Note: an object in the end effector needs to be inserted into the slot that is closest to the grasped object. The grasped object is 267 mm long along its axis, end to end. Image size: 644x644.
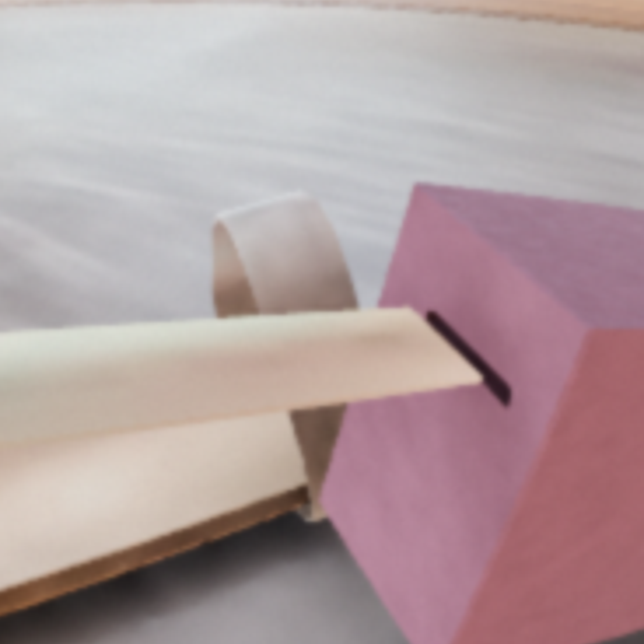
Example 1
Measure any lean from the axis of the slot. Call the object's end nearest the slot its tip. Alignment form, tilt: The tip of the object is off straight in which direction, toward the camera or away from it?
The tip is off straight by 3° toward the camera.
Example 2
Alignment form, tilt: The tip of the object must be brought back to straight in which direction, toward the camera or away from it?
The tip must be brought back 3° away from the camera.
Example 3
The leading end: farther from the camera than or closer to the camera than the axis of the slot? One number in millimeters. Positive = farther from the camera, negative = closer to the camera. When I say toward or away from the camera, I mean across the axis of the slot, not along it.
-1.4
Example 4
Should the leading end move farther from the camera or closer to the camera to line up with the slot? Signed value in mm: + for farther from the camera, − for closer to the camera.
1.4
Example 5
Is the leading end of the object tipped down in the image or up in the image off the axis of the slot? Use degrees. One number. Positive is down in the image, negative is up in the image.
-5
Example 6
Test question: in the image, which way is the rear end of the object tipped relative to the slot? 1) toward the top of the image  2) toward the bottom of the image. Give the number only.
2
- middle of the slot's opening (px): (467, 353)
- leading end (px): (444, 342)
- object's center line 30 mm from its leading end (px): (96, 375)
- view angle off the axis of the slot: 54°
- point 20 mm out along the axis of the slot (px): (260, 354)
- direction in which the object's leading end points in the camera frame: [0.88, -0.08, 0.47]
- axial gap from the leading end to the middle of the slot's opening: 3.4 mm
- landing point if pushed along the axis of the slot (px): (476, 342)
